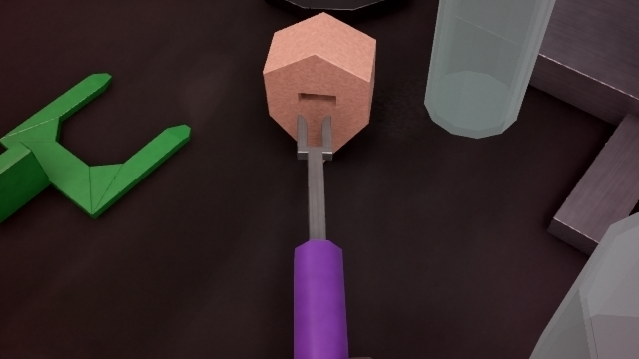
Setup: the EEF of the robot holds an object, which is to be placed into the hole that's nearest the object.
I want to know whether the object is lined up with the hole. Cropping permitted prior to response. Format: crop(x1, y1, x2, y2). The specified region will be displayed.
crop(200, 50, 390, 240)
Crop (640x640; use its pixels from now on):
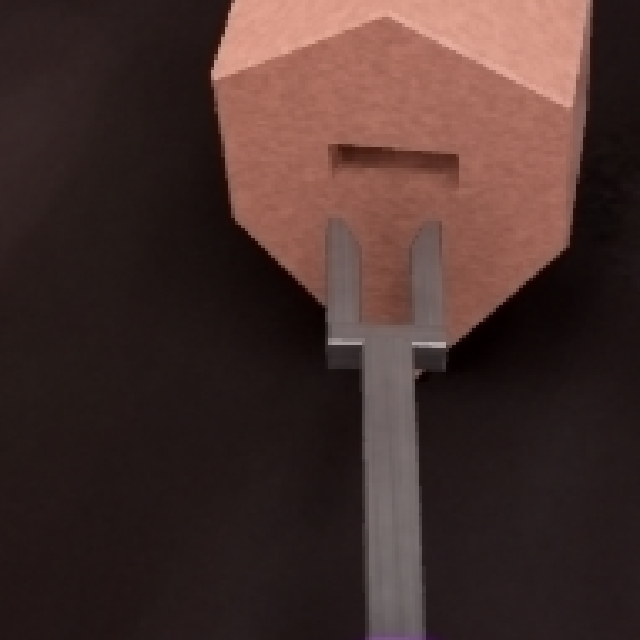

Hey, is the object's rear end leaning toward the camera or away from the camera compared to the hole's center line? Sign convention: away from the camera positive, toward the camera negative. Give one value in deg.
-7.7

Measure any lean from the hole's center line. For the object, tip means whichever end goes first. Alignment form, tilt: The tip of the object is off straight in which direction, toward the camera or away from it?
The tip is off straight by 7.7° away from the camera.

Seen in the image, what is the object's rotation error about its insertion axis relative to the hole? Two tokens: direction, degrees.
clockwise 5.5

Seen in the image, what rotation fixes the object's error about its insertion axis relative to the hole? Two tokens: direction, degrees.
anticlockwise 5.5

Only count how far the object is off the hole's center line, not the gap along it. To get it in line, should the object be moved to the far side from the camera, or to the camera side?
To the camera side, 3.5 mm.

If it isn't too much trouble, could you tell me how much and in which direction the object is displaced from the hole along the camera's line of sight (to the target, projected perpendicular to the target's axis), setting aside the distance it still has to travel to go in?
3.5 mm away from the camera

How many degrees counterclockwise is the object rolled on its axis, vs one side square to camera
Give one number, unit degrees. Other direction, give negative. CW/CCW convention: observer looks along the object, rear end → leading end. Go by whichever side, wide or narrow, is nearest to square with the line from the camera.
-4.6

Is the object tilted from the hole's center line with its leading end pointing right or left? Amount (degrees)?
8.9 deg left

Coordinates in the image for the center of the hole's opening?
(394, 166)

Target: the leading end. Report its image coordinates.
(383, 229)

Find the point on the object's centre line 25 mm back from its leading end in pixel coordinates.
(387, 374)

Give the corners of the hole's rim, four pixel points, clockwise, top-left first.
(328, 143), (458, 154), (459, 190), (331, 179)

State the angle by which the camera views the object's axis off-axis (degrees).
41.7

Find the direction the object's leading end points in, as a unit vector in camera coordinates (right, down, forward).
[-0.03, -0.73, 0.68]

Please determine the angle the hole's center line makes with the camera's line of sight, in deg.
46.9

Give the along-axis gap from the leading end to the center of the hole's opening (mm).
7.4

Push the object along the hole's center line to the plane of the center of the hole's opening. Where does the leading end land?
(392, 186)

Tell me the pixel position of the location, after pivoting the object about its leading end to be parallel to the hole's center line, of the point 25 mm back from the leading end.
(350, 388)
